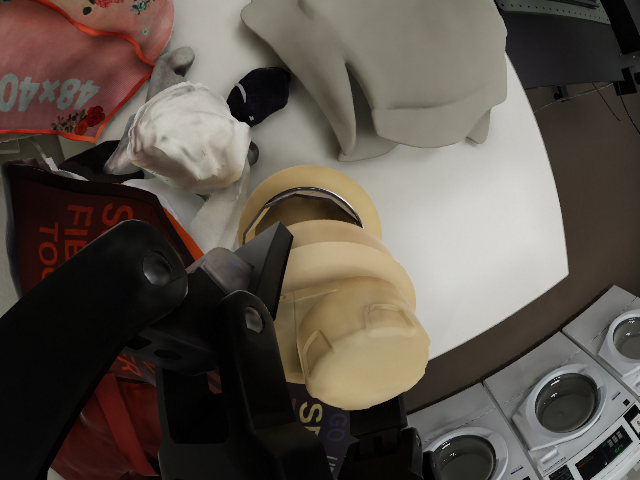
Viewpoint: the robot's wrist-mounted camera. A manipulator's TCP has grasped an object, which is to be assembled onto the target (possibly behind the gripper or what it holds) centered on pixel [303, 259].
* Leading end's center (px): [318, 296]
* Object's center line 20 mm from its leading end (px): [326, 328]
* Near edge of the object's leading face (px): [335, 218]
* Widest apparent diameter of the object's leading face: 164 px
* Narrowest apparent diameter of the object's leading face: 132 px
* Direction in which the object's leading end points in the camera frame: [-0.14, -0.41, 0.90]
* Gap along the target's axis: 0.020 m
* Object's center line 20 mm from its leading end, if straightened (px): [316, 321]
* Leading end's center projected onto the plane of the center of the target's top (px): [320, 278]
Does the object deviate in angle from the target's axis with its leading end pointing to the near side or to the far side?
Near side
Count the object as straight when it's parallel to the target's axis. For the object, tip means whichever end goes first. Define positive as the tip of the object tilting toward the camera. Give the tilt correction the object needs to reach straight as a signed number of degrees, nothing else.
-9
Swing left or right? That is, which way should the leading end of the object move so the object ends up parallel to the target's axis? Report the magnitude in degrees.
11° right
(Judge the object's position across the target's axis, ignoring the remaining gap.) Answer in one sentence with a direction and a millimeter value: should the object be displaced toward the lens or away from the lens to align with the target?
It should be displaced 8 mm toward the lens.
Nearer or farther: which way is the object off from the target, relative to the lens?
Farther
